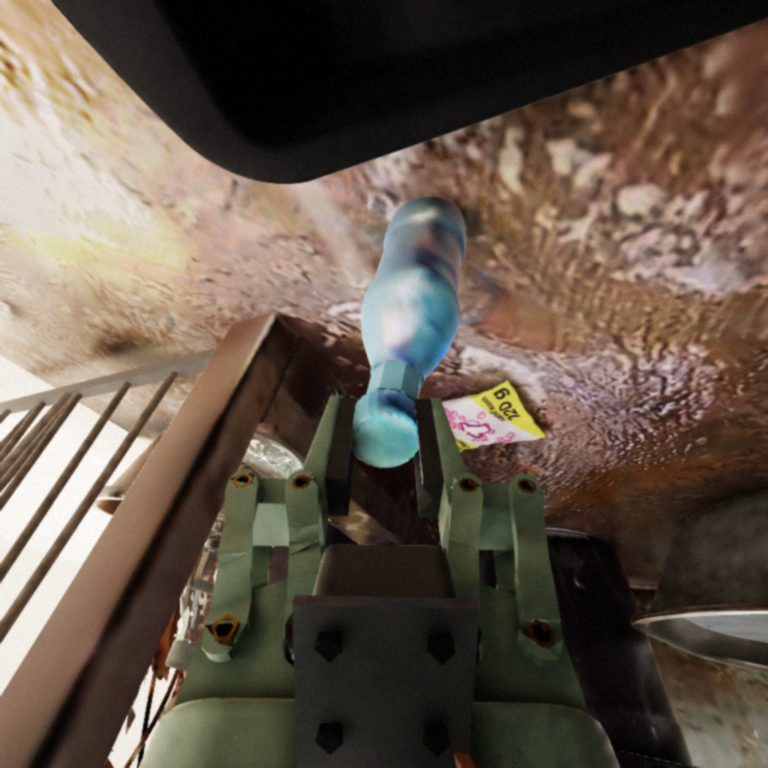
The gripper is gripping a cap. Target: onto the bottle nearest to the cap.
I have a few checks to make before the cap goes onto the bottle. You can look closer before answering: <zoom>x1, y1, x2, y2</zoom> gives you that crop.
<zoom>340, 370, 440, 470</zoom>
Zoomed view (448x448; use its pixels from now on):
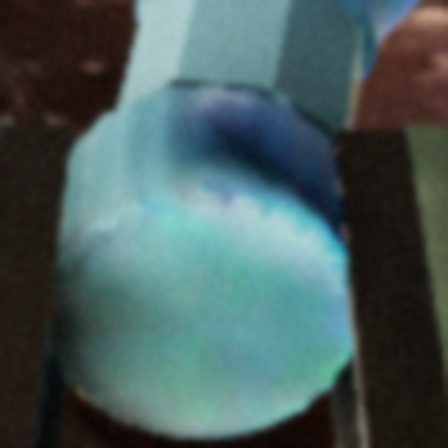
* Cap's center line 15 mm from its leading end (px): (202, 297)
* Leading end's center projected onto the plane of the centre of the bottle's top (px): (214, 150)
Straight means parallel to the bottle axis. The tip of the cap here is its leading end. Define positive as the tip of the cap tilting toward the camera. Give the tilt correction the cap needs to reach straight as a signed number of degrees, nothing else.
22.6
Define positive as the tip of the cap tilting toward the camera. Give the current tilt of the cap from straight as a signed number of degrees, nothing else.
-22.6
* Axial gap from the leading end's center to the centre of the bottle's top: 7.6 mm
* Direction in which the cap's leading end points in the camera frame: [0.01, -0.51, 0.86]
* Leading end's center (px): (202, 208)
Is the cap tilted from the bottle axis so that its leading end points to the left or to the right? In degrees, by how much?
Left, 6.7°
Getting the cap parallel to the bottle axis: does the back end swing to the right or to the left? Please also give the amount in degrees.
Left, 6.7°
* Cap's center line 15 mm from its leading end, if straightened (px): (177, 332)
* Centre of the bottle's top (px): (231, 153)
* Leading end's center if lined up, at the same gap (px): (220, 211)
